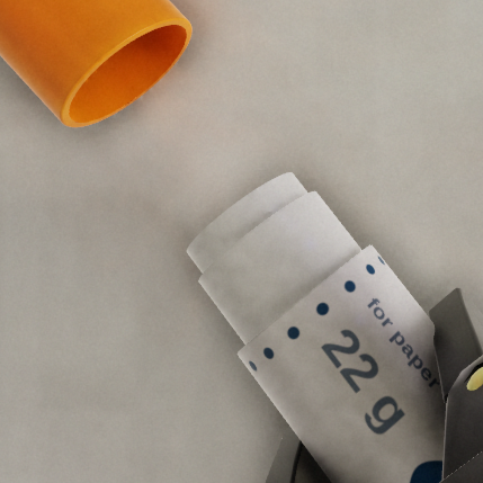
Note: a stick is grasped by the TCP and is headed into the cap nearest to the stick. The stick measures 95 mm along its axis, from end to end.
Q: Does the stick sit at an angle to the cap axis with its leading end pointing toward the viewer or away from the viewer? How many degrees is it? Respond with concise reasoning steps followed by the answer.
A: If it were straight, the stick would be seen about 84° from end-on
It's seen about 81° from end-on
Its rear end leans 84 - 81 = 3° toward the viewer, so its leading end points away from the viewer
So: Away, 3°

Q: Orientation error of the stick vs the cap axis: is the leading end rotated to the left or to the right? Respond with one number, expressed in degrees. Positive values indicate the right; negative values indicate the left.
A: 5

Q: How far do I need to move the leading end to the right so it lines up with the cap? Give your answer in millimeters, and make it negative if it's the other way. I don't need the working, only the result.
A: 2.2

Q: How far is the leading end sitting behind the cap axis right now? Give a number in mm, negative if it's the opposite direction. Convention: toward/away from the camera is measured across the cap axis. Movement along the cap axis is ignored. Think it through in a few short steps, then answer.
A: Leading end at [241, 212], cap at [130, 74]
Gap along the axis ≈ 31.6 mm
Pushed straight in, it lands at [114, 76]
Its miss has a component of 7.8 px toward the viewer
Scale that way ≈ 2.02 px/mm
Offset = 7.8 / 2.02 = 3.9 mm
So: -3.9

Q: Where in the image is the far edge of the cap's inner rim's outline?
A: [145, 90]

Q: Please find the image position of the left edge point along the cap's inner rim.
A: [72, 121]

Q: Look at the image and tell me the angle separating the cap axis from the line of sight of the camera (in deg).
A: 71°

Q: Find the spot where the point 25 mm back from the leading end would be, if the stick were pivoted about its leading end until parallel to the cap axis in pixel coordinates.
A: [343, 322]
